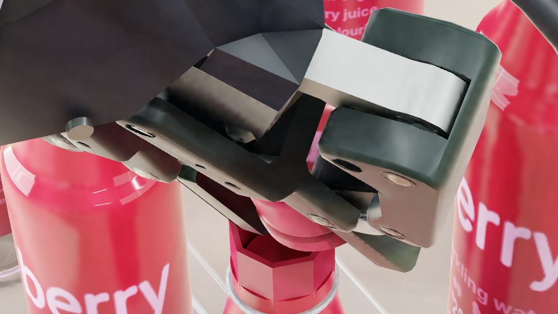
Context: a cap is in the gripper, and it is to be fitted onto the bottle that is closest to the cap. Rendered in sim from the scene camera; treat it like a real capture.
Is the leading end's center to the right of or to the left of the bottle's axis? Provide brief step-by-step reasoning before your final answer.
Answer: Leading end at (324,194), bottle at (281,225)
Gap along the axis ≈ 15.7 mm
Pushed straight on, it lands at (324,239)
Its miss has a component of 42.8 px to the right
Scale that way ≈ 4.48 px/mm
Offset = 42.8 / 4.48 = 9.6 mm
Answer: Right
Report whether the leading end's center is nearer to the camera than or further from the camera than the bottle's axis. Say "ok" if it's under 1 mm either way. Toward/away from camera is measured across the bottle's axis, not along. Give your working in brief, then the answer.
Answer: Leading end at (324,194), bottle at (281,225)
Gap along the axis ≈ 15.7 mm
Pushed straight on, it lands at (324,239)
Its miss has a component of 13.9 px nearer to the camera
Scale that way ≈ 3.51 px/mm
Offset = 13.9 / 3.51 = 4.0 mm
Answer: Nearer
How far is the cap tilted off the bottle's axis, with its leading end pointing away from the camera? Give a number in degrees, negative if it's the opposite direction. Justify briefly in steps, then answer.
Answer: Leading end at (324,194)
10 mm back along its center line: (309,168)
If it were straight, that would be at (324,164)
The difference has a component of 2.7 px nearer to the camera
At about 3.58 px/mm, that's 2.7 / 3.58 = 0.8 mm
Its rear end leans asin(0.8 / 10) = 5° that way, so its leading end points further from the camera
Answer: +5
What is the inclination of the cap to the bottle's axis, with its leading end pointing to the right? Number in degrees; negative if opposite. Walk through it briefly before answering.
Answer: Leading end at (324,194)
10 mm back along its center line: (309,168)
If it were straight, that would be at (324,164)
The difference has a component of 14.5 px to the left
At about 4.7 px/mm, that's 14.5 / 4.7 = 3.1 mm
Its rear end leans asin(3.1 / 10) = 18° that way, so its leading end points to the right
Answer: +18
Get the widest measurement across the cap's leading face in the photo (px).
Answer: 135 px
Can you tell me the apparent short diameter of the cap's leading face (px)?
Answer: 105 px
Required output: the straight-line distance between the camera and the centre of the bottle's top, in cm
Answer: 44.2 cm
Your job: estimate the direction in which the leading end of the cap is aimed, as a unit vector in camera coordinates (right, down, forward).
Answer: [0.33, 0.55, 0.77]
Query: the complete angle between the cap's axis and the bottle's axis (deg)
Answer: 19 degrees
